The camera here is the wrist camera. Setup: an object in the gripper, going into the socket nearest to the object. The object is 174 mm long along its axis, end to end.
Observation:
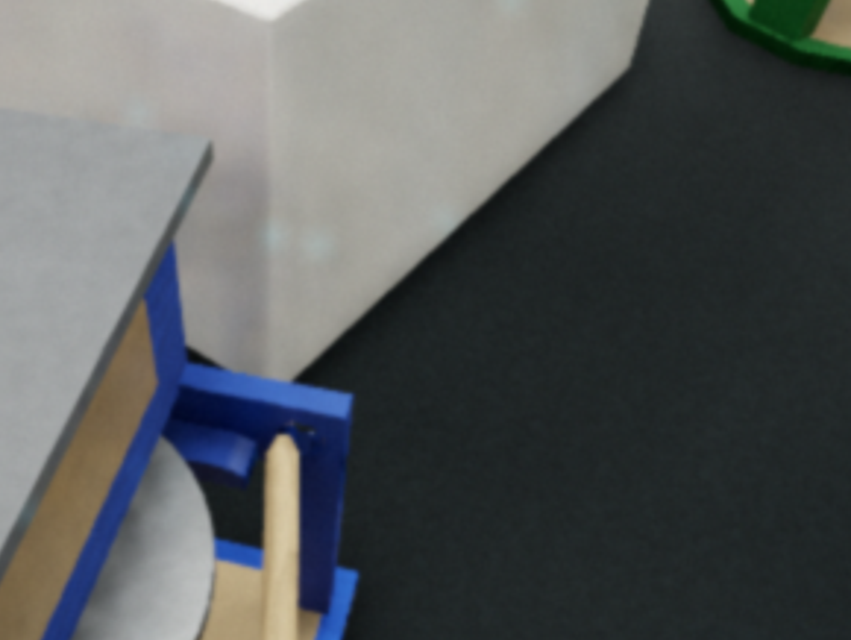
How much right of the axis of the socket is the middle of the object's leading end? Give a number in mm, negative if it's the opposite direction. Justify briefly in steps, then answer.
Leading end at (283, 436), socket at (301, 439)
Gap along the axis ≈ 2.3 mm
Pushed straight in, it lands at (285, 429)
Its miss has a component of 17.6 px left
Scale that way ≈ 4.06 px/mm
Offset = 17.6 / 4.06 = 4.3 mm
Answer: -4.3
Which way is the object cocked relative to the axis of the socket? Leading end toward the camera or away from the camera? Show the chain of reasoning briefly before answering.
If it were straight, the object would be seen about 53° from end-on
It's seen about 58° from end-on
Its back end leans 58 - 53 = 5° away from the camera, so its leading end points toward the camera
Answer: Toward
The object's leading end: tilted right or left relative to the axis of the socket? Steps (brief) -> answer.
Leading end at (283, 436)
50 mm back along its center line: (278, 630)
If it were straight, that would be at (223, 611)
The difference has a component of 58.8 px right
At about 4.57 px/mm, that's 58.8 / 4.57 = 12.9 mm
Its back end leans asin(12.9 / 50) = 15° that way, so its leading end points left
Answer: Left
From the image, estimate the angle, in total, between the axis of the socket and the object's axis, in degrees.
16°
